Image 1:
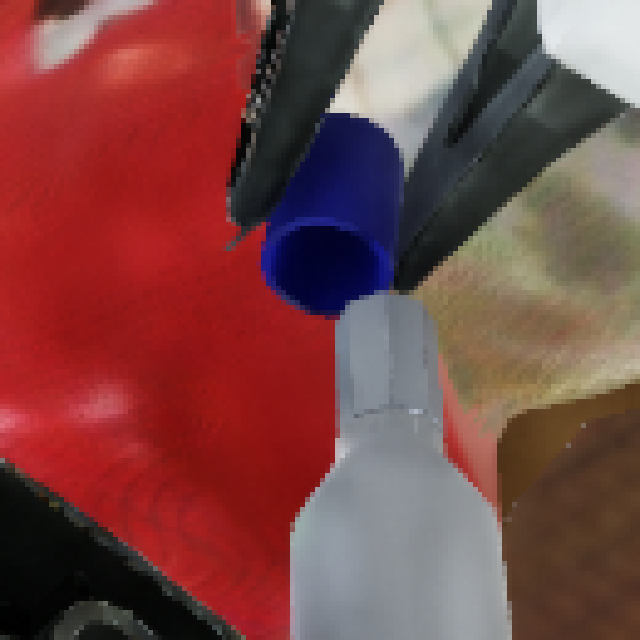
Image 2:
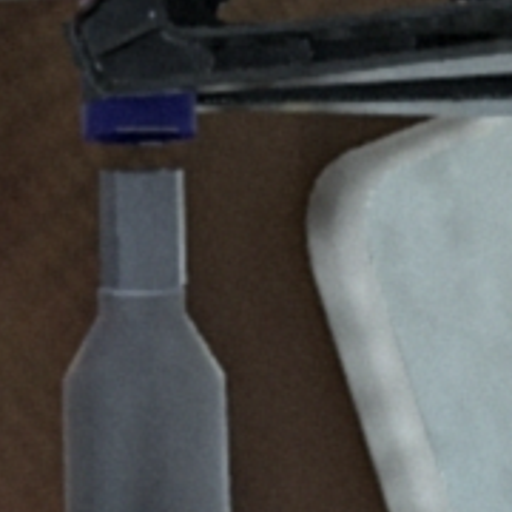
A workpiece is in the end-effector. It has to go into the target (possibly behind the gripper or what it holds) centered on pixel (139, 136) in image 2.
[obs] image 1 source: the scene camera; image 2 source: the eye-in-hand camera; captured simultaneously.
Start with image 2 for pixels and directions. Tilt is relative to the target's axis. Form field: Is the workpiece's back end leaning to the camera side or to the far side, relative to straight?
The back end leans 9° to the far side.

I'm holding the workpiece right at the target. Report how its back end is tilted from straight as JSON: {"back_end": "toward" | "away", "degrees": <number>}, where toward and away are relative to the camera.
{"back_end": "away", "degrees": 9}

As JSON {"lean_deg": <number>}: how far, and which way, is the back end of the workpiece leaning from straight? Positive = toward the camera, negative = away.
{"lean_deg": -9}

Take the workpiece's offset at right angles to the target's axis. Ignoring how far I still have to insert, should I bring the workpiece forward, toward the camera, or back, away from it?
I should bring it forward.

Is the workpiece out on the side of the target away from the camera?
Yes

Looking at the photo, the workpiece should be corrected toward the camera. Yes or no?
Yes
